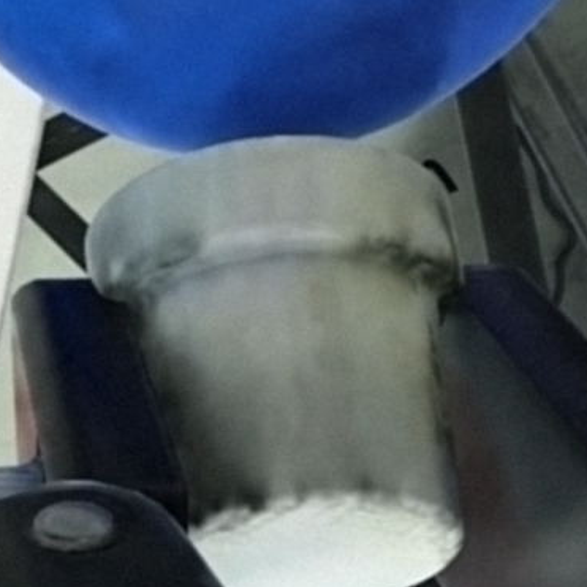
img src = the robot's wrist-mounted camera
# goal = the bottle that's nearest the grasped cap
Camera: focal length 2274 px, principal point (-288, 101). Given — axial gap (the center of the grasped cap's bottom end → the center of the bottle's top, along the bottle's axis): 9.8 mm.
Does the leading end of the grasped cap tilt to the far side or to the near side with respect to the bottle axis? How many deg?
near side, 1 degree
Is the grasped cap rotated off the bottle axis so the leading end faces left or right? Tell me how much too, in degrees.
0 degrees
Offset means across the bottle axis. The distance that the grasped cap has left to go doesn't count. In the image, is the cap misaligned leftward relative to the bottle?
Yes
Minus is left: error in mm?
-5.1 mm
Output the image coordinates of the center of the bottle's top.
(320, 102)
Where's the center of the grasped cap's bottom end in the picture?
(264, 227)
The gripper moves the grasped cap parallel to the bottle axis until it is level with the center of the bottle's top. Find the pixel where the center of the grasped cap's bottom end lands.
(248, 112)
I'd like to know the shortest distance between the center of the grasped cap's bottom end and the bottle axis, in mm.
5.1 mm
